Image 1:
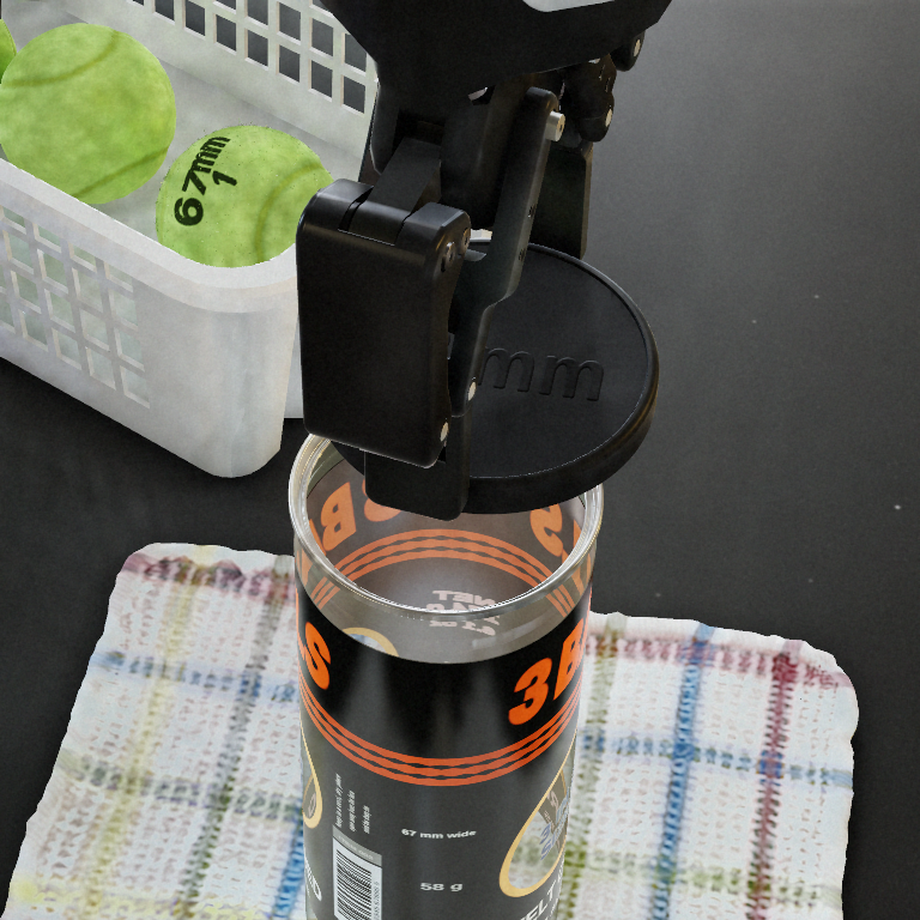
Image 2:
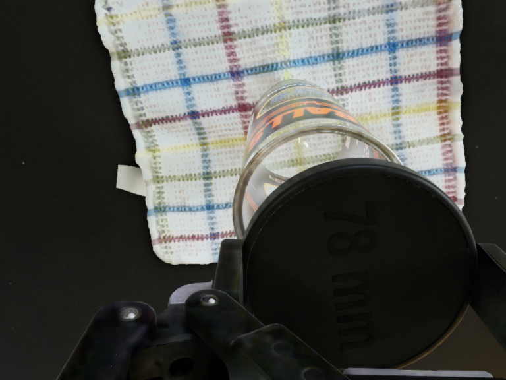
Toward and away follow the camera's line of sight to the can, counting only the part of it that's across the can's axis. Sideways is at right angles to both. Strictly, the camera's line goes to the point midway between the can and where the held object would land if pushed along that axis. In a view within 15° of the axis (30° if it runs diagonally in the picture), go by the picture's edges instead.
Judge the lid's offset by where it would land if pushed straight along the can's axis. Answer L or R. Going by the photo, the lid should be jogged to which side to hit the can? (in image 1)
L
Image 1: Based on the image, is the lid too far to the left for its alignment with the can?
No
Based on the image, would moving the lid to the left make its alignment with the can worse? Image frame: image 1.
No
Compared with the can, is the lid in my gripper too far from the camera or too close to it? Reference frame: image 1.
It's too far from the camera.
